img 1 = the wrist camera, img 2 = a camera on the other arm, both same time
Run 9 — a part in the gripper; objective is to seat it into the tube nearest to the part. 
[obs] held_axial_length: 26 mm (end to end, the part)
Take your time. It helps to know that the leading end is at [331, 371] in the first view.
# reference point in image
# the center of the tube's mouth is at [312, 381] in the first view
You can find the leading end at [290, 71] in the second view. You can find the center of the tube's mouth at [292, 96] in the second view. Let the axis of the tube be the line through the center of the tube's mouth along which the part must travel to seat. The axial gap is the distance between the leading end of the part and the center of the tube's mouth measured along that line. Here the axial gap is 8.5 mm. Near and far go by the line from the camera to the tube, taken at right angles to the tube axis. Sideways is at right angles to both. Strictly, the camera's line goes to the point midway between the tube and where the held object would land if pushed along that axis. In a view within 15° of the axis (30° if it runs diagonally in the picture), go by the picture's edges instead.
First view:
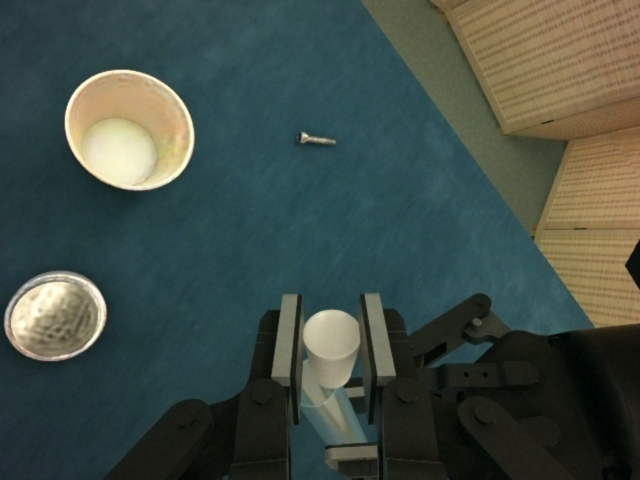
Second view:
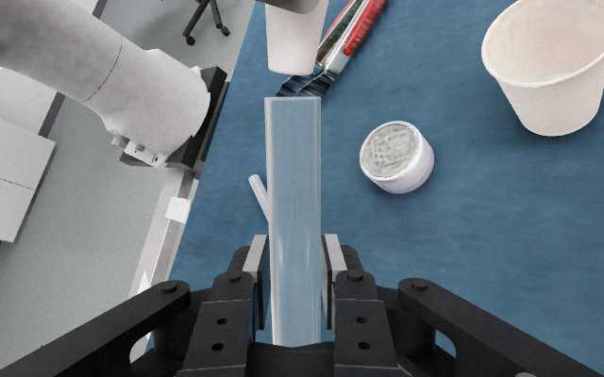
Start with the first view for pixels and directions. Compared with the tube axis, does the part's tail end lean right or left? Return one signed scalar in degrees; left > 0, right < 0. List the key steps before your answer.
Leading end at [331, 371]
20 mm back along its center line: [332, 342]
If it were straight, that would be at [321, 348]
The difference has a component of 12.5 px right
At about 2.8 px/mm, that's 12.5 / 2.8 = 4.5 mm
Its tail end leans asin(4.5 / 20) = 13° that way, so its leading end points left
Final answer: -13
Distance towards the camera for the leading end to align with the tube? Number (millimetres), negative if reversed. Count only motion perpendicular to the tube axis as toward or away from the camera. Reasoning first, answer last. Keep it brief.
The first view: leading end at [331, 371], tube at [312, 381]
The second view: leading end at [290, 71], tube at [292, 96]
Let g be the gap along the axis, d the offset away from the first view's camera, and s the offset to the right in the first view
s ≈ 8.4 mm
In the first view it looks -0.7 mm out along the axis: 0.43 g + 0.9 d - 0.05 s = -0.7
In the second view it looks 8.4 mm out along the axis: 1.0 g = 8.4
Solving: g = 8.4 mm, d = -4.3 mm
Final answer: -4.3
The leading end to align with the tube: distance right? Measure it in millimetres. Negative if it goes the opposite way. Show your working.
Leading end at [331, 371], tube at [312, 381]
Gap along the axis ≈ 8.5 mm
Pushed straight in, it lands at [335, 379]
Its miss has a component of 20.7 px right
Scale that way ≈ 2.47 px/mm
Offset = 20.7 / 2.47 = 8.4 mm
Final answer: -8.4
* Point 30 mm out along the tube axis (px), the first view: [294, 348]
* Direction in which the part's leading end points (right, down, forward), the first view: [0.01, 0.73, 0.68]
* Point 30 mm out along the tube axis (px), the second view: [291, 9]
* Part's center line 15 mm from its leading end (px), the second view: [294, 23]
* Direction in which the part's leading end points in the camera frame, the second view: [-0.10, 0.90, 0.42]
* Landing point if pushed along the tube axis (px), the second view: [291, 96]
